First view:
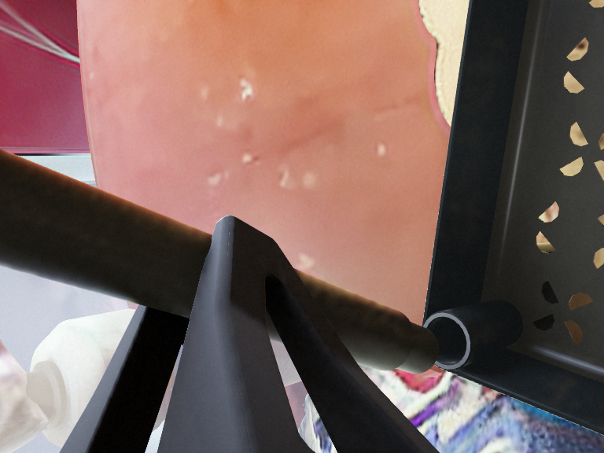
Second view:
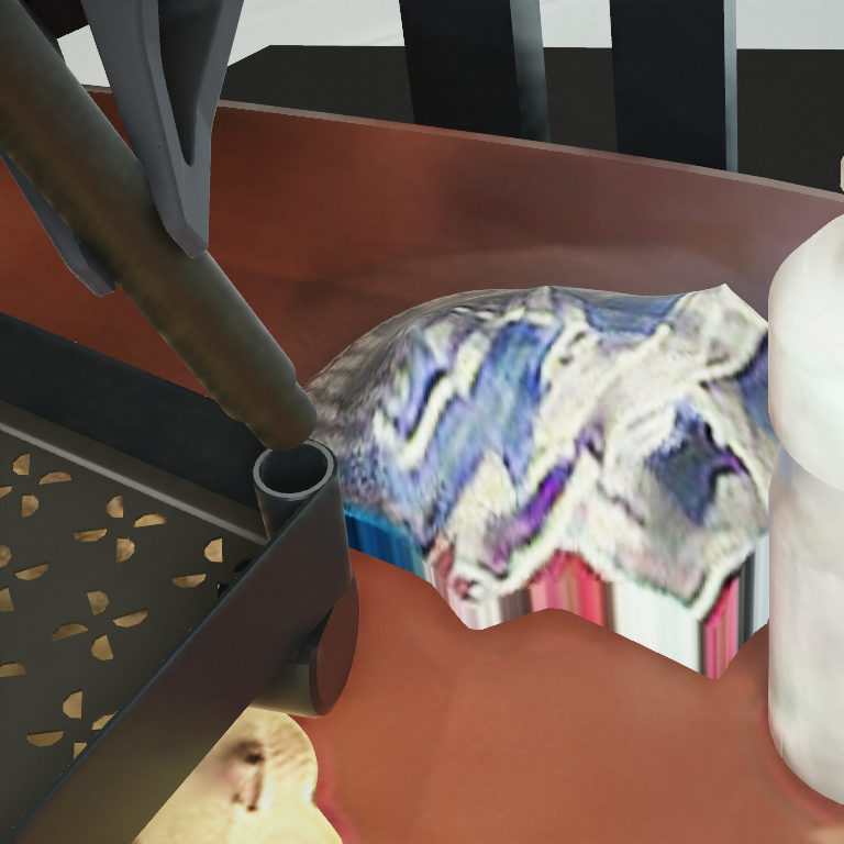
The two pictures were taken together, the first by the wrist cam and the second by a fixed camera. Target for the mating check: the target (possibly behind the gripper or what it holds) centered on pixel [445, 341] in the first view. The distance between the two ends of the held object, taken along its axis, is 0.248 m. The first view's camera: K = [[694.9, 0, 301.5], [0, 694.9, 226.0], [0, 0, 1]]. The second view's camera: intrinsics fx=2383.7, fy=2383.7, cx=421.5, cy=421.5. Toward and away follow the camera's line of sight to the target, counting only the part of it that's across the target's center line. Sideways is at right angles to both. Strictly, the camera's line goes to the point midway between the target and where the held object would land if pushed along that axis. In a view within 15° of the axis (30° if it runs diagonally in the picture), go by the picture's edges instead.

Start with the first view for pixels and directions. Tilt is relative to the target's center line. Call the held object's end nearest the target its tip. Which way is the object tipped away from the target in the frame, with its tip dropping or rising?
dropping

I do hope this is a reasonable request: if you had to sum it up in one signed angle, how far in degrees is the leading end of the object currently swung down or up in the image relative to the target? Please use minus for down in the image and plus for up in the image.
-18°

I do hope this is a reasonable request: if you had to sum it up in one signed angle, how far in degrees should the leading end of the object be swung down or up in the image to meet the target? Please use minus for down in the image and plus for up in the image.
+18°

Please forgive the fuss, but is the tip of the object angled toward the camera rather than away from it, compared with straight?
No
